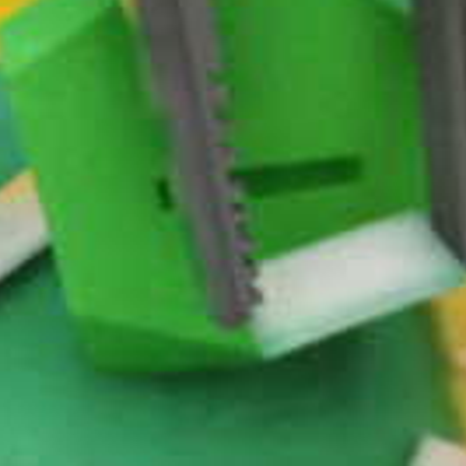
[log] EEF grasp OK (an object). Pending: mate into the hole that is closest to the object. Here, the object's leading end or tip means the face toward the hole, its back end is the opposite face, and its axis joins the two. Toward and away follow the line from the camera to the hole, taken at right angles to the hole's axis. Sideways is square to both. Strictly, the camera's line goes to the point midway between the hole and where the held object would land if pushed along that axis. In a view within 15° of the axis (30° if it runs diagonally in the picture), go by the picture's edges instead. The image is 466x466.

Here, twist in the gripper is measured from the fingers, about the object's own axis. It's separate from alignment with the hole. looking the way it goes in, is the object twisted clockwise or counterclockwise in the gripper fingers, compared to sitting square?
counterclockwise
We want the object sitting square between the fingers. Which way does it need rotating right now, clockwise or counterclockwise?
It needs rotating clockwise, by 9°.
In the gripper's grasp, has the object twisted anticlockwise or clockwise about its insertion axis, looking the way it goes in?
Anticlockwise
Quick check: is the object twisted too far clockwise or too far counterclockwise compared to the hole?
counterclockwise
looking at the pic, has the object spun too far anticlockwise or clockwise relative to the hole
anticlockwise
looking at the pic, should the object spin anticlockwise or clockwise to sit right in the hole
clockwise
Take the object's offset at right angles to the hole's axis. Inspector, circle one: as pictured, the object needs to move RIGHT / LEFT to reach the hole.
Left
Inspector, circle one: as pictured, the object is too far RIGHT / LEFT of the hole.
Right
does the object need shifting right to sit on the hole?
no
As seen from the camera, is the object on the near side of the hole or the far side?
far
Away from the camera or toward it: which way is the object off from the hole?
away
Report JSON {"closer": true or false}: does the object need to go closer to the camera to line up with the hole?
{"closer": true}
